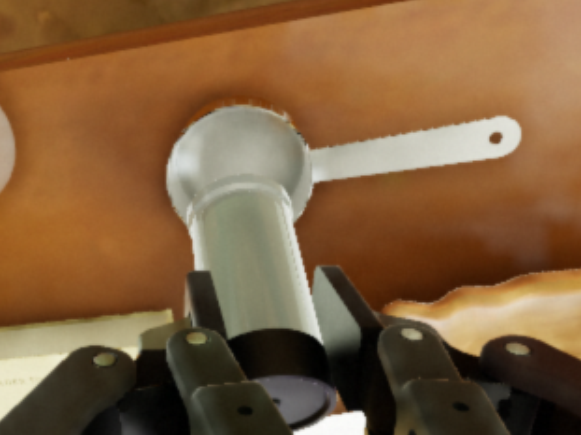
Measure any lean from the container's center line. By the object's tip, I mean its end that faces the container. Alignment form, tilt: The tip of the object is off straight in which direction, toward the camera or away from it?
The tip is off straight by 25° toward the camera.
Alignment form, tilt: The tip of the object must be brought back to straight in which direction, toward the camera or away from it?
The tip must be brought back 25° away from the camera.
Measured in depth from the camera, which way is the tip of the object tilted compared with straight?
Toward the camera
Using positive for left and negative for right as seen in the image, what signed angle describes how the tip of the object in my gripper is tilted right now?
8°
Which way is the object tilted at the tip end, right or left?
Left
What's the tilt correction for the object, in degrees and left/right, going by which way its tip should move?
8° right
